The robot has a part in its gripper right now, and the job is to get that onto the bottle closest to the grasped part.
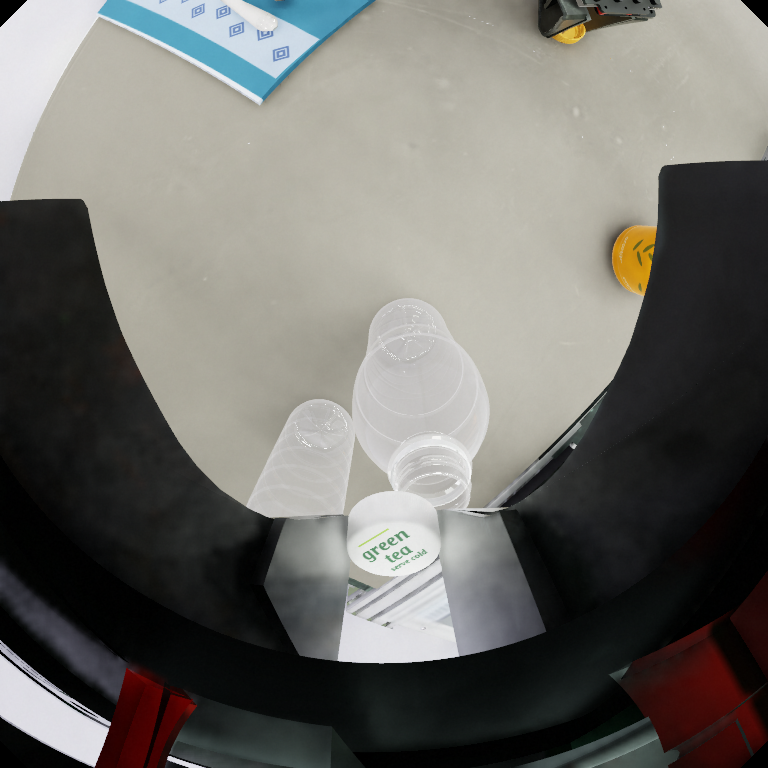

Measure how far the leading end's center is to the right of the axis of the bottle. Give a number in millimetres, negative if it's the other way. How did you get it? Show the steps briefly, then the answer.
Leading end at [393, 523], bottle at [434, 500]
Gap along the axis ≈ 5.1 mm
Pushed straight on, it lands at [393, 513]
Its miss has a component of 42.6 px to the left
Scale that way ≈ 2.92 px/mm
Offset = 42.6 / 2.92 = 14.6 mm
So: -14.6
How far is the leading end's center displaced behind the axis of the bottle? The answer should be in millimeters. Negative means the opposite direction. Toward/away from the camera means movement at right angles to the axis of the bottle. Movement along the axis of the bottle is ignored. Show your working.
Leading end at [393, 523], bottle at [434, 500]
Gap along the axis ≈ 5.1 mm
Pushed straight on, it lands at [393, 513]
Its miss has a component of 9.4 px away from the viewer
Scale that way ≈ 2.09 px/mm
Offset = 9.4 / 2.09 = 4.5 mm
So: 4.5
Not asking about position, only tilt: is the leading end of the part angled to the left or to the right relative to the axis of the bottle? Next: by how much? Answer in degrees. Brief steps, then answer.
Leading end at [393, 523]
10 mm back along its center line: [393, 545]
If it were straight, that would be at [393, 545]
The difference has a component of 0.7 px to the right
At about 3.17 px/mm, that's 0.7 / 3.17 = 0.2 mm
Its tail end leans asin(0.2 / 10) = 1° that way, so its leading end points to the left
So: 1 degree left
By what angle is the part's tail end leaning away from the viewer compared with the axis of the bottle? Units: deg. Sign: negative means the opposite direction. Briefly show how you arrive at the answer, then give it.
Leading end at [393, 523]
10 mm back along its center line: [393, 545]
If it were straight, that would be at [393, 545]
The difference has a component of 0.5 px away from the viewer
At about 2.01 px/mm, that's 0.5 / 2.01 = 0.2 mm
Its tail end leans asin(0.2 / 10) = 1° that way, so its leading end points toward the viewer
So: 1
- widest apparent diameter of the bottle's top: 73 px
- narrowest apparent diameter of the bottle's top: 52 px
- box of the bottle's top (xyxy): [398, 472, 470, 525]
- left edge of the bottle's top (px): [397, 503]
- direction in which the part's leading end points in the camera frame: [-0.01, -0.42, 0.91]
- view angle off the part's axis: 47 degrees
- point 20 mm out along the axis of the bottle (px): [440, 544]
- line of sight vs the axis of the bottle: 43 degrees
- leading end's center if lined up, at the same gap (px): [436, 510]
